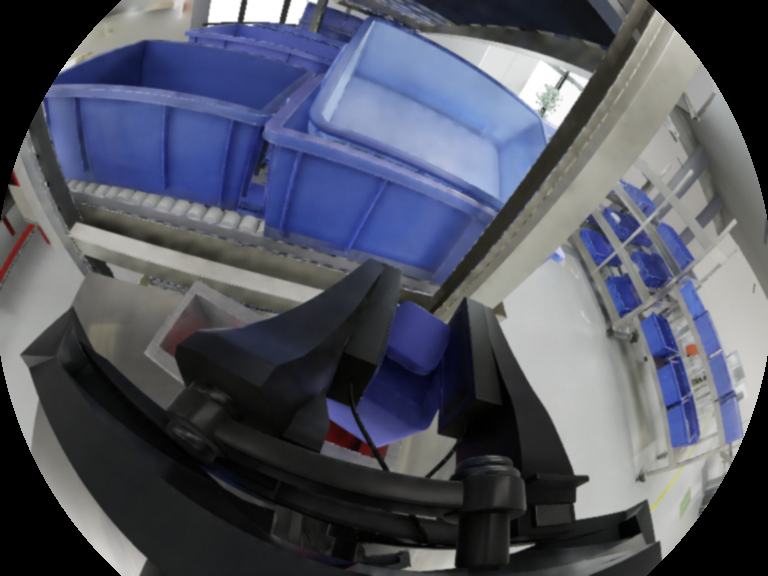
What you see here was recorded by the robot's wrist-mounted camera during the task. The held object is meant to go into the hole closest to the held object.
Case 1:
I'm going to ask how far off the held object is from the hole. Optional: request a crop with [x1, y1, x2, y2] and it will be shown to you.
[240, 300, 490, 550]
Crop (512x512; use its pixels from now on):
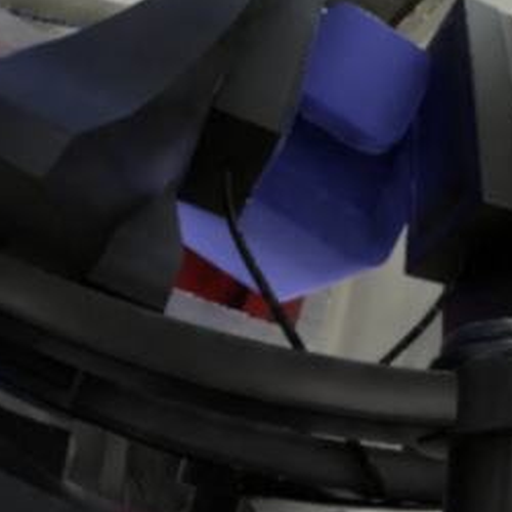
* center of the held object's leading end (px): [255, 207]
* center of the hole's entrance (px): [242, 233]
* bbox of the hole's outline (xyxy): [137, 136, 334, 329]
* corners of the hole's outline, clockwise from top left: [195, 136], [334, 193], [293, 329], [137, 272]
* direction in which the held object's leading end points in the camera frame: [-0.26, 0.61, 0.75]
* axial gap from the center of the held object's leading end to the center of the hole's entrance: 0.37 cm
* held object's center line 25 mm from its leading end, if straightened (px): [279, 189]
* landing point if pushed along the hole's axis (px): [252, 209]
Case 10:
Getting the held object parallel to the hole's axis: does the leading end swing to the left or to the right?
left
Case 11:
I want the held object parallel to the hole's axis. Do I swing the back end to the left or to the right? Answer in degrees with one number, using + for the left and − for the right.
-3
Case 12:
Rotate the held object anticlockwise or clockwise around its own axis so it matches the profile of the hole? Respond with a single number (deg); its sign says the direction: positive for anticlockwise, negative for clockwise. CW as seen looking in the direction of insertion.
14
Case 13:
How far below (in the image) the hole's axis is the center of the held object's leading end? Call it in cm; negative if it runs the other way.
-0.76
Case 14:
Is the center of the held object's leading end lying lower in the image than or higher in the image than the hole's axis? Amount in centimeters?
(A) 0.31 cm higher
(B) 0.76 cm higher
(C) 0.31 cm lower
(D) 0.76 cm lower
B
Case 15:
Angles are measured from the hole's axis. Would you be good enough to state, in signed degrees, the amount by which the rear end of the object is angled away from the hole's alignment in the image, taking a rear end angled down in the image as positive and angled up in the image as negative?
-4°
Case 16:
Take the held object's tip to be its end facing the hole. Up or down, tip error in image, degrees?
Down 4°
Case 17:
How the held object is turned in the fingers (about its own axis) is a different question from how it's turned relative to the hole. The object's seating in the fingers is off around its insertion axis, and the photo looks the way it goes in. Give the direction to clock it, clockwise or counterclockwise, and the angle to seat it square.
counterclockwise, 14°
